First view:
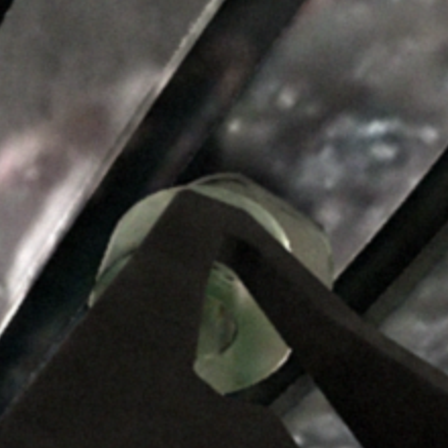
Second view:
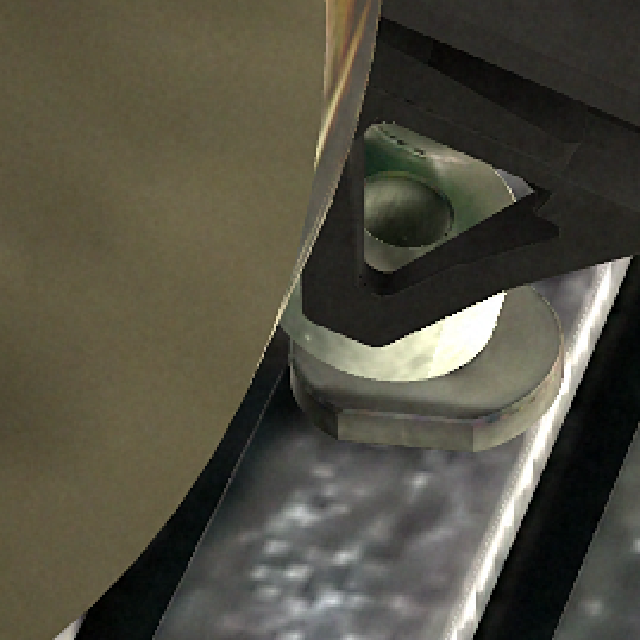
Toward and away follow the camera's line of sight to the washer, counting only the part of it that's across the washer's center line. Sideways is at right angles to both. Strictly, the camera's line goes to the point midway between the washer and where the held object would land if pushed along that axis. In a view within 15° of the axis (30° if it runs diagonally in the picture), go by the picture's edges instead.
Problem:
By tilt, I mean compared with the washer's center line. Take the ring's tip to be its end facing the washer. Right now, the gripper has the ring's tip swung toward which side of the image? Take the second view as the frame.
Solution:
Left

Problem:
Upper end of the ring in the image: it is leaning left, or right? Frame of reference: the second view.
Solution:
right

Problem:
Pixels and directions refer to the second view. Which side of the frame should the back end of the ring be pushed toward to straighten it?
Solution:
Left

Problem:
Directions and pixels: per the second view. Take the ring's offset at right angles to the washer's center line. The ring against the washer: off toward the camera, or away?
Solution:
away

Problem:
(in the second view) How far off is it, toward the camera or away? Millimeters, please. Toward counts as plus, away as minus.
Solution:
-3.0 mm

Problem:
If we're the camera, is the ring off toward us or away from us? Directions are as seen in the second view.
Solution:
away from us

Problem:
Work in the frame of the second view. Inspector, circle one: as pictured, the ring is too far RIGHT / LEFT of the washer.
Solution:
Left

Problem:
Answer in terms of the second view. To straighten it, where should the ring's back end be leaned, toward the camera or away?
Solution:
It should be leaned away from the camera.

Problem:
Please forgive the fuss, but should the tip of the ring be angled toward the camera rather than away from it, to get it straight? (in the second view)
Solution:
Yes
